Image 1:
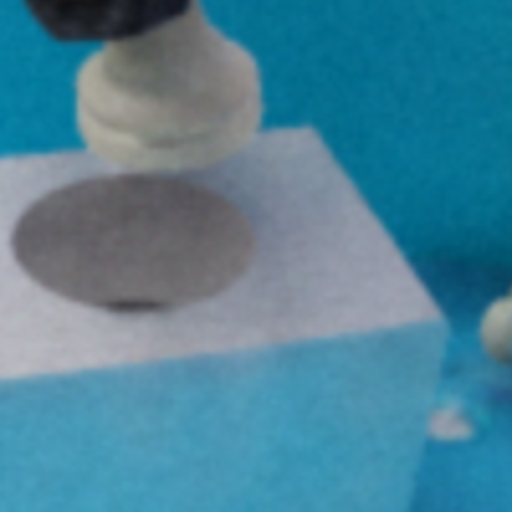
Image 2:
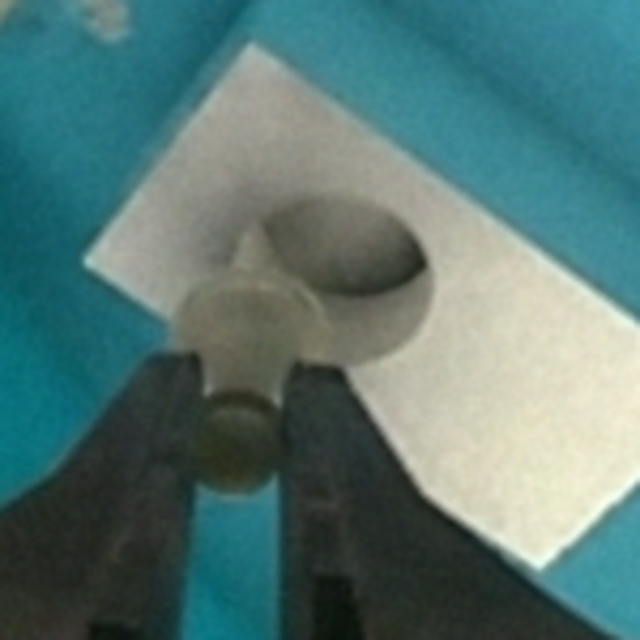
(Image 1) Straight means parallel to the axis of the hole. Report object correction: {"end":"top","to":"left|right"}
{"end":"top","to":"right"}
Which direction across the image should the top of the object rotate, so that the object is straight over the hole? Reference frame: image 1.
Right
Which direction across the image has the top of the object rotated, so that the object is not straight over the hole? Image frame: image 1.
Left
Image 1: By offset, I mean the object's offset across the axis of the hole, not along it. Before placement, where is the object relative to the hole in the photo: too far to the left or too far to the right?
It's too far to the right.
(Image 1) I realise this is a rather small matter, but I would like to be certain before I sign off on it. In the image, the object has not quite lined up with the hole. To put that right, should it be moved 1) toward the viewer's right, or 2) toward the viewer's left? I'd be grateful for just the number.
2
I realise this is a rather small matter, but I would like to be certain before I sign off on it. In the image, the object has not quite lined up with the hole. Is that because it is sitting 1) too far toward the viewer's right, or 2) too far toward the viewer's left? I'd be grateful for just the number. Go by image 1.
1
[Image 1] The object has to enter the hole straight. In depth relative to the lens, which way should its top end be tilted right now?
Away from the lens
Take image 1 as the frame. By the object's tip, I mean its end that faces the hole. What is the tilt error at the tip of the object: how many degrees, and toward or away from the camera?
4° away from the camera
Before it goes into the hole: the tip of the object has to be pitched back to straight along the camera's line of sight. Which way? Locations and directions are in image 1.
Toward the lens
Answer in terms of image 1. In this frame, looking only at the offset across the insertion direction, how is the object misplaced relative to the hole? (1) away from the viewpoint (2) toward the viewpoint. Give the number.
1
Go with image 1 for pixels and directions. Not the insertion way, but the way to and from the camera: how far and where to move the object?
7.1 mm closer to the camera
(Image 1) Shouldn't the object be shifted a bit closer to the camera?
Yes
